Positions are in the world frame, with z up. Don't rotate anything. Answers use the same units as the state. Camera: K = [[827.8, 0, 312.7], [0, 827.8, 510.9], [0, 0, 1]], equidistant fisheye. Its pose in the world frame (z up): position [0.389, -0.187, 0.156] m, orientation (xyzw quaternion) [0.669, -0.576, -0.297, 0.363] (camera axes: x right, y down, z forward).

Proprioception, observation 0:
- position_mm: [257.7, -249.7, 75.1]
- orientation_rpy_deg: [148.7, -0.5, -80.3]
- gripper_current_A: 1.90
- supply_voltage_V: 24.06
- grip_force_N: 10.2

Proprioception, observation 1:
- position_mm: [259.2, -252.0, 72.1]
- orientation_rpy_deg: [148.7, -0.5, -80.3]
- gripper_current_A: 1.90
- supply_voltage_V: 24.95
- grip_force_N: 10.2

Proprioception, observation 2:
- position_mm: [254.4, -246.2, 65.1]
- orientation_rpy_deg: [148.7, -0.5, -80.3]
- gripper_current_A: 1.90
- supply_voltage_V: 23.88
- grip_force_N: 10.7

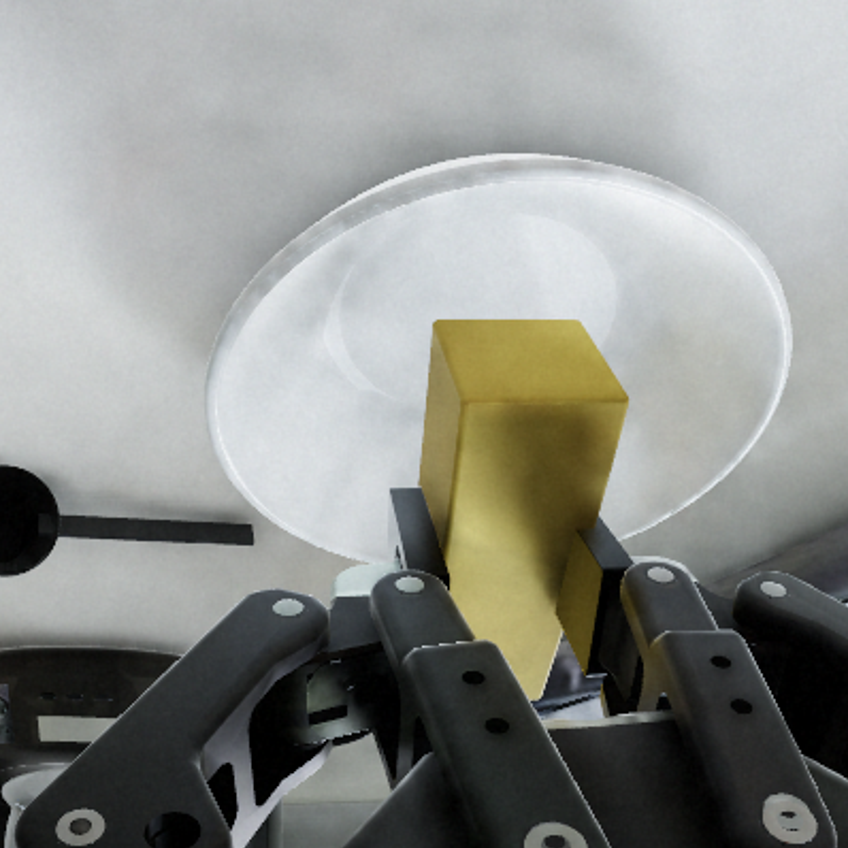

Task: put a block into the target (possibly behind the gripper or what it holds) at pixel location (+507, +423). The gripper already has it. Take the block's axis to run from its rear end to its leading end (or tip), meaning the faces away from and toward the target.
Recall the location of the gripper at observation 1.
[259.2, -252.0, 72.1]
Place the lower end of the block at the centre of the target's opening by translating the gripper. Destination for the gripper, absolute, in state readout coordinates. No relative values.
[257.5, -253.6, 48.4]
